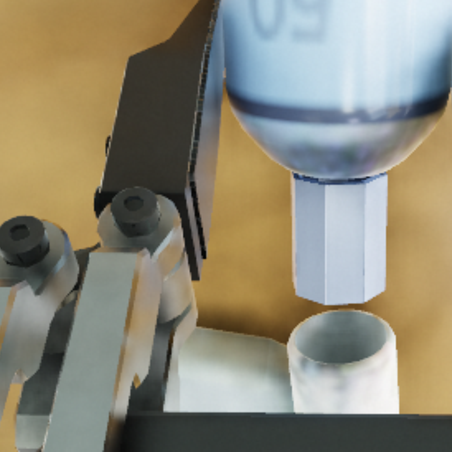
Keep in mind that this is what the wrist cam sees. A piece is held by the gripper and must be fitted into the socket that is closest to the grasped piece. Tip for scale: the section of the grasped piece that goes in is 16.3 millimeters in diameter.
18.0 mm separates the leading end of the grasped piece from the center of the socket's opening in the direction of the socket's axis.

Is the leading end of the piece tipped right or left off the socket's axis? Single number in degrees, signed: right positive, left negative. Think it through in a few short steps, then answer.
Leading end at (338, 285)
30 mm back along its center line: (338, 127)
If it were straight, that would be at (326, 134)
The difference has a component of 12.7 px right
At about 5.79 px/mm, that's 12.7 / 5.79 = 2.2 mm
Its back end leans asin(2.2 / 30) = 4° that way, so its leading end points left
Answer: -4

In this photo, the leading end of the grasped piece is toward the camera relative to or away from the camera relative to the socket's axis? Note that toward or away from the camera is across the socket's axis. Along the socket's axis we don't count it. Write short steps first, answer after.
Leading end at (338, 285), socket at (341, 336)
Gap along the axis ≈ 18.0 mm
Pushed straight in, it lands at (344, 364)
Its miss has a component of 27.9 px toward the camera
Scale that way ≈ 2.92 px/mm
Offset = 27.9 / 2.92 = 9.6 mm
Answer: toward

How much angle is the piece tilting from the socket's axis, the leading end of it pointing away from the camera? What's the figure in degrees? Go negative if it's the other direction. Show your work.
If it were straight, the piece would be seen about 59° from end-on
It's seen about 66° from end-on
Its back end leans 66 - 59 = 7° away from the camera, so its leading end points toward the camera
Answer: -7
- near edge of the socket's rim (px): (343, 364)
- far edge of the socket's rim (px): (339, 311)
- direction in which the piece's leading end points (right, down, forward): [0.00, 0.94, 0.33]
